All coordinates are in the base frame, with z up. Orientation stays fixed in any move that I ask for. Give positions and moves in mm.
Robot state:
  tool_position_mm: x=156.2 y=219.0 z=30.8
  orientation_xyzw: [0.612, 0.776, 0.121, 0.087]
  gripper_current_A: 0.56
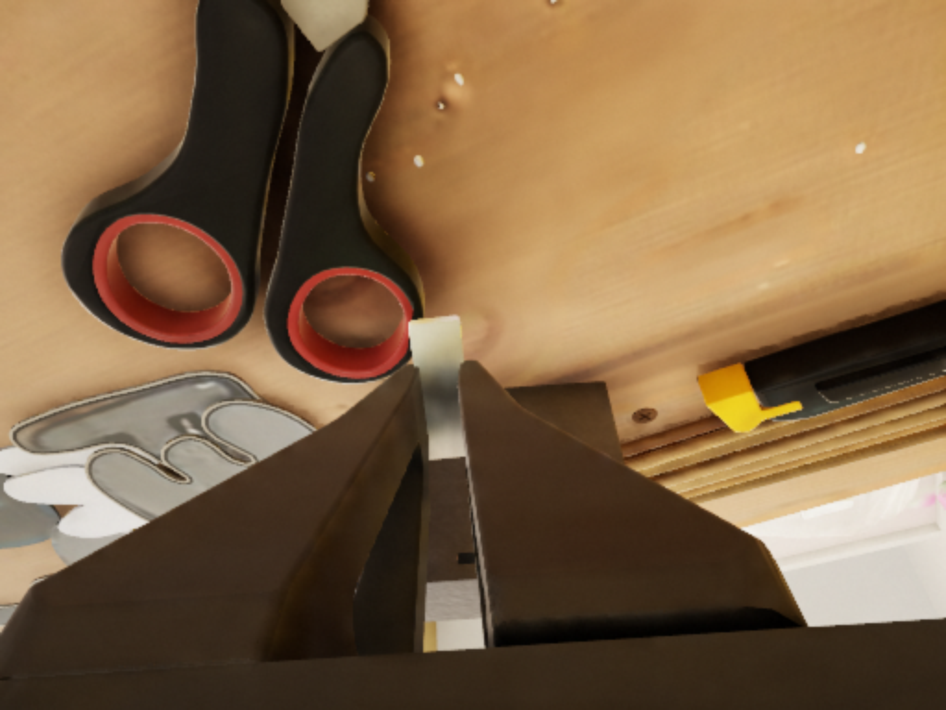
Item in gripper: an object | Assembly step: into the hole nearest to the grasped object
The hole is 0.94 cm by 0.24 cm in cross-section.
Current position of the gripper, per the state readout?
x=156.2 y=219.0 z=30.8
